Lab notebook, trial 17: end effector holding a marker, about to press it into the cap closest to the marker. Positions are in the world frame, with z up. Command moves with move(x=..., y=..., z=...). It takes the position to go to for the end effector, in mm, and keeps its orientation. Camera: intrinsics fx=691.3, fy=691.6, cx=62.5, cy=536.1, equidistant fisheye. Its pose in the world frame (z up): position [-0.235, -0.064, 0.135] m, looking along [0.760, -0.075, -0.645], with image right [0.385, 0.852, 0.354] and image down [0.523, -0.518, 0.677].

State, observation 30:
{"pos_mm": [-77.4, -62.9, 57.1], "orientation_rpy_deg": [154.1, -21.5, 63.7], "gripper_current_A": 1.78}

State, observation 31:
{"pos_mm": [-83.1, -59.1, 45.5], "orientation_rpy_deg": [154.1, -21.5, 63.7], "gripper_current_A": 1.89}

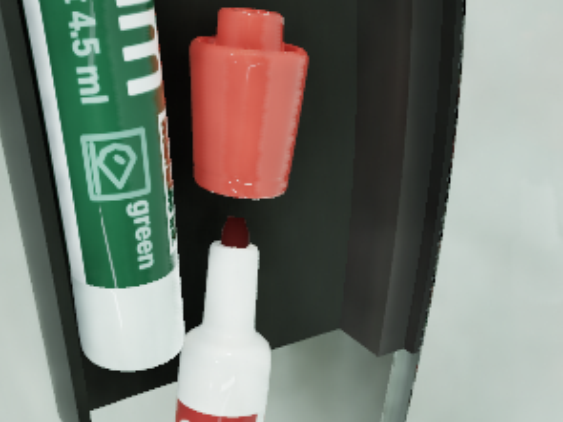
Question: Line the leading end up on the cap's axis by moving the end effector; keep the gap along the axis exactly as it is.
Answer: move(x=-83.6, y=-60.5, z=48.0)
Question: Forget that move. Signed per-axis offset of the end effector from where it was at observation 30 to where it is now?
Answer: [-5.7, 3.8, -11.6]
